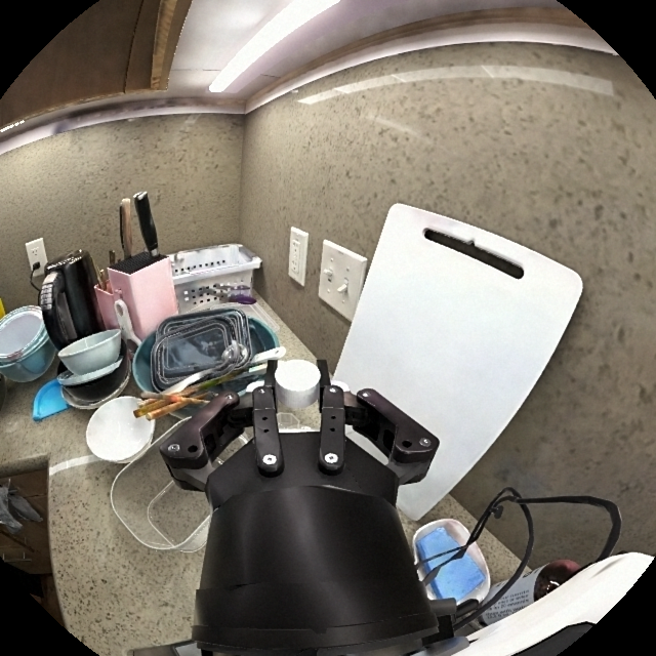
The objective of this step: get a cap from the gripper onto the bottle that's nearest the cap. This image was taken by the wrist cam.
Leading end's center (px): (297, 391)
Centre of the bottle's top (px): (284, 424)
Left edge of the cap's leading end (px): (275, 391)
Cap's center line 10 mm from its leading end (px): (297, 381)
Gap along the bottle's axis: 35 mm
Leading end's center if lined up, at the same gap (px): (284, 393)
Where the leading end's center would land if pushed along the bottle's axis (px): (296, 422)
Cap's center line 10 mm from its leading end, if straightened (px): (298, 381)
